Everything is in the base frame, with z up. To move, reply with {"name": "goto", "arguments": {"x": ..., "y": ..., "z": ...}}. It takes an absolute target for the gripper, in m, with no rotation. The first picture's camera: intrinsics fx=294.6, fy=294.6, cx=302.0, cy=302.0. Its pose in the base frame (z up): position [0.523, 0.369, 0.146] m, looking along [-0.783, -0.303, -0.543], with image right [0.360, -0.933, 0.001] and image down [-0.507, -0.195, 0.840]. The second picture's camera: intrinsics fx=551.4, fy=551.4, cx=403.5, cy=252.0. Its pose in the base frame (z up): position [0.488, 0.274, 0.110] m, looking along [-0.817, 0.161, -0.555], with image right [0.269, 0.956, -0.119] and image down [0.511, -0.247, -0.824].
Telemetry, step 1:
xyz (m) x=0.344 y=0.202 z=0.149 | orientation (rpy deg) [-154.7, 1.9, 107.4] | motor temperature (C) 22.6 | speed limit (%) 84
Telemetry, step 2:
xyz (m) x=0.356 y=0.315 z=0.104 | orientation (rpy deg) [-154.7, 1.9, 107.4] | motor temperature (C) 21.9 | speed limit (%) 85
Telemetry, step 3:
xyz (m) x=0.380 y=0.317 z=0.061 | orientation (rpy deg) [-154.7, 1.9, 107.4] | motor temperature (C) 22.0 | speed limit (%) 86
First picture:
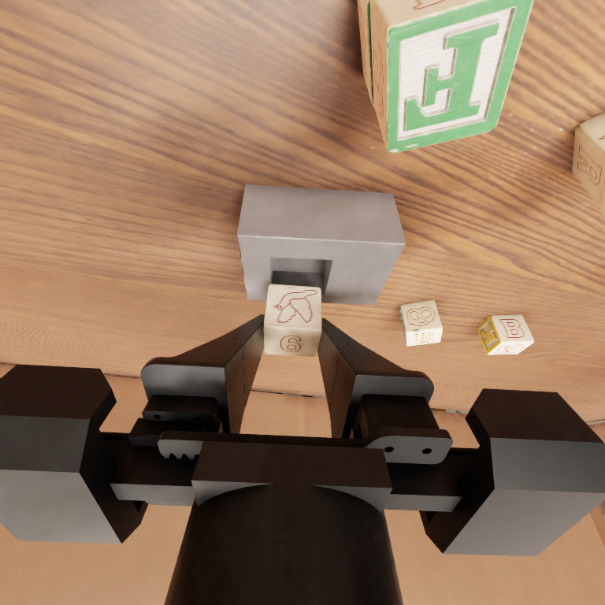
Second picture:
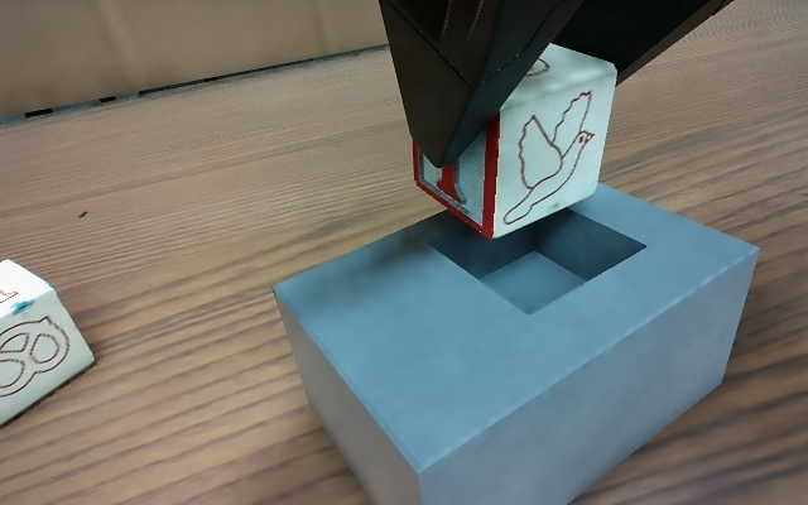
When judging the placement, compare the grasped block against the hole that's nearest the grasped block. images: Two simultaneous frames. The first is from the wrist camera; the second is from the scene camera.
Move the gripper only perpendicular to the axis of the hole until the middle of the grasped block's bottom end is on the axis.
{"name": "goto", "arguments": {"x": 0.394, "y": 0.318, "z": 0.061}}
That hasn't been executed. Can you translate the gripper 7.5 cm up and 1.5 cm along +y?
{"name": "goto", "arguments": {"x": 0.380, "y": 0.332, "z": 0.136}}
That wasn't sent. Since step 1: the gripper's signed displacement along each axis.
x=0.036 y=0.115 z=-0.088
